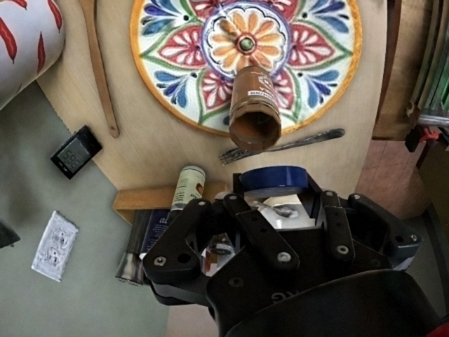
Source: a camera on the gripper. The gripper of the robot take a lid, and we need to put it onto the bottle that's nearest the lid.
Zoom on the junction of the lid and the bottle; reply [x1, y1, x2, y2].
[180, 80, 360, 260]
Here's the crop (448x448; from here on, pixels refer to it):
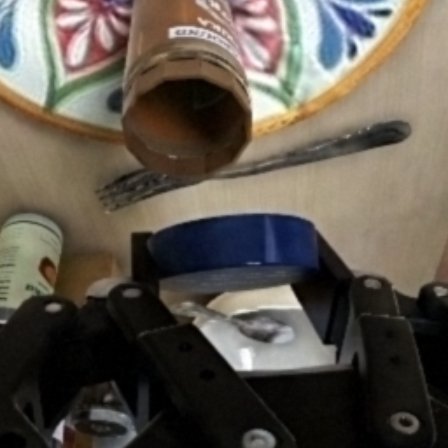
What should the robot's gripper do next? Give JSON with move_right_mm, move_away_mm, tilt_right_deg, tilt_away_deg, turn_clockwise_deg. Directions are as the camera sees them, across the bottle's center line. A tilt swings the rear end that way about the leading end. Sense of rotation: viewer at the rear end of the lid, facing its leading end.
{"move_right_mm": -11.6, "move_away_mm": -11.9, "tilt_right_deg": -1, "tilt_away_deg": -27, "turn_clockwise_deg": 0}
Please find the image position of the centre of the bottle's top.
x=187, y=131
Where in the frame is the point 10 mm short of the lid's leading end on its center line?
x=234, y=269
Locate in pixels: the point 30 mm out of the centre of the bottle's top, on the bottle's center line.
x=189, y=194
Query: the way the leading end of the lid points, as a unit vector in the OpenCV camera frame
[-0.03, -0.96, 0.27]
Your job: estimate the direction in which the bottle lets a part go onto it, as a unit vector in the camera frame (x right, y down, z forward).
[0.08, -0.74, 0.67]
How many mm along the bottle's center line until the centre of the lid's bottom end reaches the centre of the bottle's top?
37.3 mm
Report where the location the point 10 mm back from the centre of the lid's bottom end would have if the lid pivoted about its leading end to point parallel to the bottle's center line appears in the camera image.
x=233, y=263
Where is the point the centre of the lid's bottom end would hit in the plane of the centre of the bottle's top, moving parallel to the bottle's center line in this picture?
x=223, y=155
